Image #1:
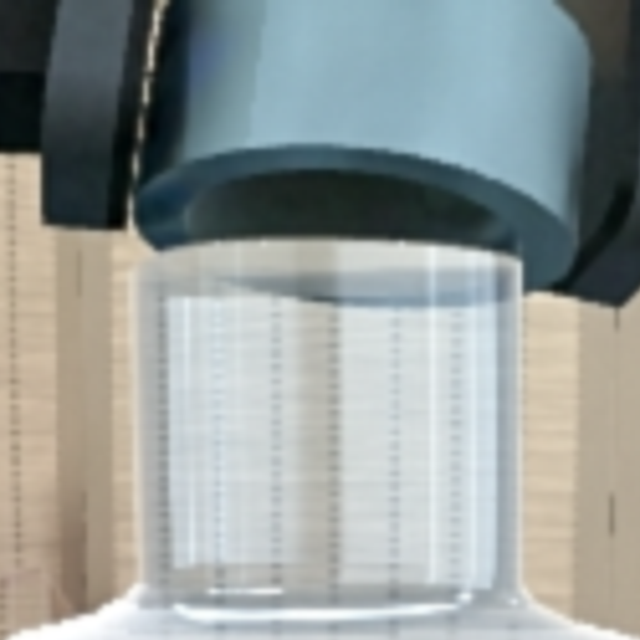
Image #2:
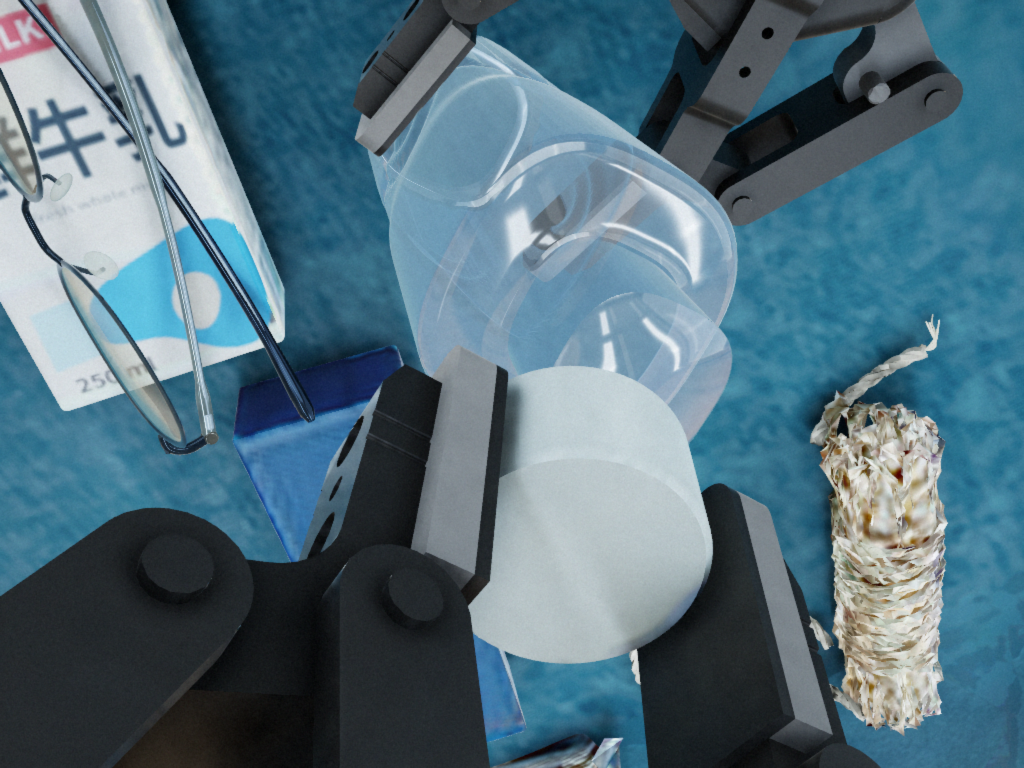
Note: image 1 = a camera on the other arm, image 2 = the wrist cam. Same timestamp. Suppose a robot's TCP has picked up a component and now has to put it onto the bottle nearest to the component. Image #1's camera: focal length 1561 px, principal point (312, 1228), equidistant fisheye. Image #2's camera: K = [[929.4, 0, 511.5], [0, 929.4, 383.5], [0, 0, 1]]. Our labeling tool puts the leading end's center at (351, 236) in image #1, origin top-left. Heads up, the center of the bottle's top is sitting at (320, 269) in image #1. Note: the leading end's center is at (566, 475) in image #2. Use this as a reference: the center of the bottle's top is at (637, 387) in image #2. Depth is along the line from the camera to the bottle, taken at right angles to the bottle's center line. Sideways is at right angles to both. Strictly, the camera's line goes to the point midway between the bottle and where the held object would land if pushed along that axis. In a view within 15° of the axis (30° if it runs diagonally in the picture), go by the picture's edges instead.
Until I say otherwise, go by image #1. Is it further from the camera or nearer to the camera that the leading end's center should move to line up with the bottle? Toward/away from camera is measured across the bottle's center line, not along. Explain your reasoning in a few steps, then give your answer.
Image #1: leading end at (351, 236), bottle at (320, 269)
Image #2: leading end at (566, 475), bottle at (637, 387)
Let g be the gap along the axis, d the offset away from image #1's camera, and s the offset to the right in image #1
s ≈ 2.2 mm
In image #1 it looks 2.6 mm out along the axis: 0.99 g - 0.15 d = 2.6
In image #2 it looks -14.7 mm across the axis (right is positive): -0.96 d - 0.27 s = -14.7
Solving: g = 4.9 mm, d = 14.7 mm
Final answer: nearer

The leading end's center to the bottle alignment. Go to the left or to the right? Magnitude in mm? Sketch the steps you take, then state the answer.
Leading end at (351, 236), bottle at (320, 269)
Gap along the axis ≈ 4.8 mm
Pushed straight on, it lands at (352, 296)
Its miss has a component of 31.6 px to the right
Scale that way ≈ 14.07 px/mm
Offset = 31.6 / 14.07 = 2.2 mm
Final answer: 2.2 mm left

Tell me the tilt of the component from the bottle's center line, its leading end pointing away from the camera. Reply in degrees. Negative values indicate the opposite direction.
-12

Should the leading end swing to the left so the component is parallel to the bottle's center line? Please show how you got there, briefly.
Leading end at (351, 236)
10 mm back along its center line: (364, 125)
If it were straight, that would be at (350, 116)
The difference has a component of 14.9 px to the right
At about 13.17 px/mm, that's 14.9 / 13.17 = 1.1 mm
Its back end leans asin(1.1 / 10) = 6° that way, so its leading end points to the left
Final answer: no
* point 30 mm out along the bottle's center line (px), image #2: (725, 509)
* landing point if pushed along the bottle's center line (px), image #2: (557, 457)

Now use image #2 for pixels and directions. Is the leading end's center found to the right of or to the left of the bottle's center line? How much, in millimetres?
14.4 mm left

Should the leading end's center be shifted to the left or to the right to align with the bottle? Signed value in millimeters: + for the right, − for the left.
14.4
